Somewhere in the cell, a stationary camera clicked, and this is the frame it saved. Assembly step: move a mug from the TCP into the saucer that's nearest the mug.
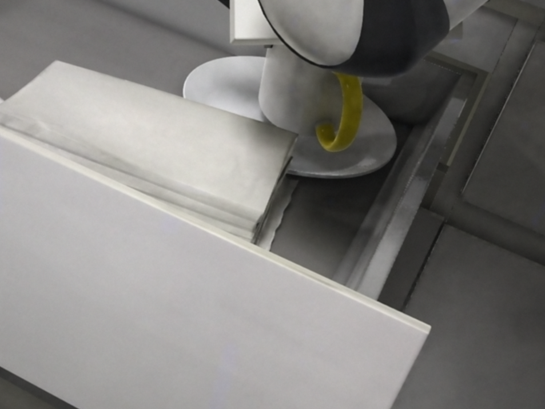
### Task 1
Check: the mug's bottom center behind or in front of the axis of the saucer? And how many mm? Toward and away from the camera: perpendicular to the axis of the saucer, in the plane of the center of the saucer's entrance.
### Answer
2.1 mm in front
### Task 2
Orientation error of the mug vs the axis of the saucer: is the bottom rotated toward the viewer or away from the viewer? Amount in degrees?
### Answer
17° away
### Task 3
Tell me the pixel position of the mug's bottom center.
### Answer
[304, 103]
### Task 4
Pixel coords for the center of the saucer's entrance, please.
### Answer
[290, 110]
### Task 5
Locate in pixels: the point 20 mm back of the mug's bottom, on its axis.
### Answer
[309, 86]
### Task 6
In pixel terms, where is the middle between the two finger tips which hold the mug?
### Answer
[273, 37]
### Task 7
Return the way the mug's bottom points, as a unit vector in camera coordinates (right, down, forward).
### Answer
[-0.08, 0.63, 0.77]
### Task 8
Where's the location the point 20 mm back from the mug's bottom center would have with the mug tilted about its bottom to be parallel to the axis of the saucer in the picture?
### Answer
[311, 83]
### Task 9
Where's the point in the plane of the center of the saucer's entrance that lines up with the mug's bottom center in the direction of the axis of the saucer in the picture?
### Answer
[300, 115]
